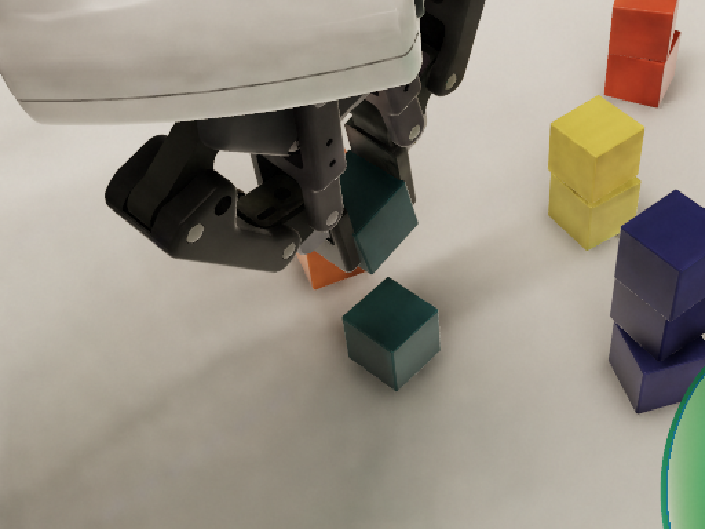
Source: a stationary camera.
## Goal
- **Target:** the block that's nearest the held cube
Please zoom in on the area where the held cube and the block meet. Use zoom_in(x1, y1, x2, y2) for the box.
zoom_in(160, 100, 460, 400)
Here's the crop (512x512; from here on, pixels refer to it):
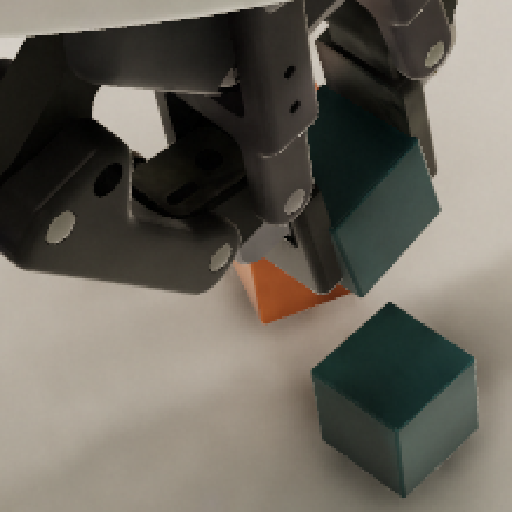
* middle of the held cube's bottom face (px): [357, 226]
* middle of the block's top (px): [392, 363]
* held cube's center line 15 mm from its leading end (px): [340, 184]
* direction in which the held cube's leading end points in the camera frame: [0.23, 0.51, 0.83]
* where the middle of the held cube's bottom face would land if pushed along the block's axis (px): [370, 332]
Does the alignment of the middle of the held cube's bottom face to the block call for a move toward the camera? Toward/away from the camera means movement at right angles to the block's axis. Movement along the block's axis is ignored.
yes
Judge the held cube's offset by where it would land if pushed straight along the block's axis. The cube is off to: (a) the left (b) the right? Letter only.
a
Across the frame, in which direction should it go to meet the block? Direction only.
right
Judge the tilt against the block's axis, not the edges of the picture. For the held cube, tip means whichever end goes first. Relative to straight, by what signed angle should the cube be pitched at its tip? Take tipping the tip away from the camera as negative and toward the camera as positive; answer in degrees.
+8.3°
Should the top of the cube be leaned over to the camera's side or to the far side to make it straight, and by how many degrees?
To the far side, 8.3 degrees.
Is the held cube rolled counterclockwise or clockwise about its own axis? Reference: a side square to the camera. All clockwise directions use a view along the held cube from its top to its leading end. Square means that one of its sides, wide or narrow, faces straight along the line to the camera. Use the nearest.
counterclockwise
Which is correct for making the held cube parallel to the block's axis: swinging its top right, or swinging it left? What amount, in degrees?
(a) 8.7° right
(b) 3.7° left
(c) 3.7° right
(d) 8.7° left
a
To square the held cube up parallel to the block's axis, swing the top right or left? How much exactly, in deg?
8.7° right
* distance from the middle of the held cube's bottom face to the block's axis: 9.9 mm
